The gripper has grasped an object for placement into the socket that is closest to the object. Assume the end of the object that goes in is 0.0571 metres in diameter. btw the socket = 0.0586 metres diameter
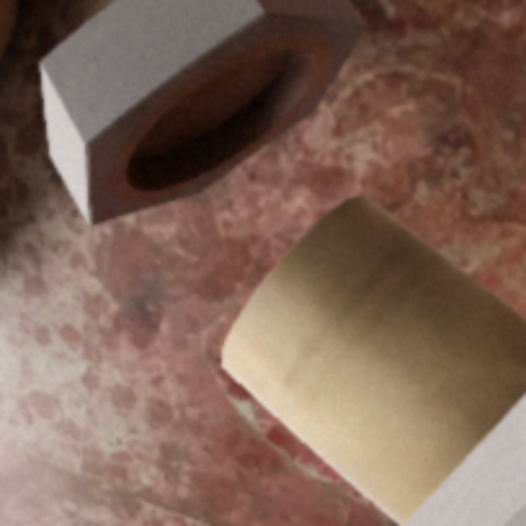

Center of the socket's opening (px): (223, 123)
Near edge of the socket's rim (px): (201, 84)
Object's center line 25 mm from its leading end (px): (368, 344)
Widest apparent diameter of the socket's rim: 223 px
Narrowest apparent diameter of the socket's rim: 77 px
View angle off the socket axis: 69 deg
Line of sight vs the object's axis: 79 deg
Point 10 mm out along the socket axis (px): (242, 153)
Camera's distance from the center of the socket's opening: 17.6 cm
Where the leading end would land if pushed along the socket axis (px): (200, 139)
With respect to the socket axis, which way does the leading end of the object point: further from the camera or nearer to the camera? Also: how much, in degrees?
Further, 5 deg
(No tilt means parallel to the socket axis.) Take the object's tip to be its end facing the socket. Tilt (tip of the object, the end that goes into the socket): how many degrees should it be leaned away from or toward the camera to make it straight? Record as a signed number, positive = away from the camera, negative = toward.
-5°
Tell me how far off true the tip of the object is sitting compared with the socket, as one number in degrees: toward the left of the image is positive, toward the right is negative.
16°
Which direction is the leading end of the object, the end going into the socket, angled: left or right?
left
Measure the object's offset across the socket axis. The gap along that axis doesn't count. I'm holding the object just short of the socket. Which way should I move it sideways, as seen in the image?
Right.
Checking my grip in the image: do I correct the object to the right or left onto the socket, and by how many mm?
Right, 7.2 mm
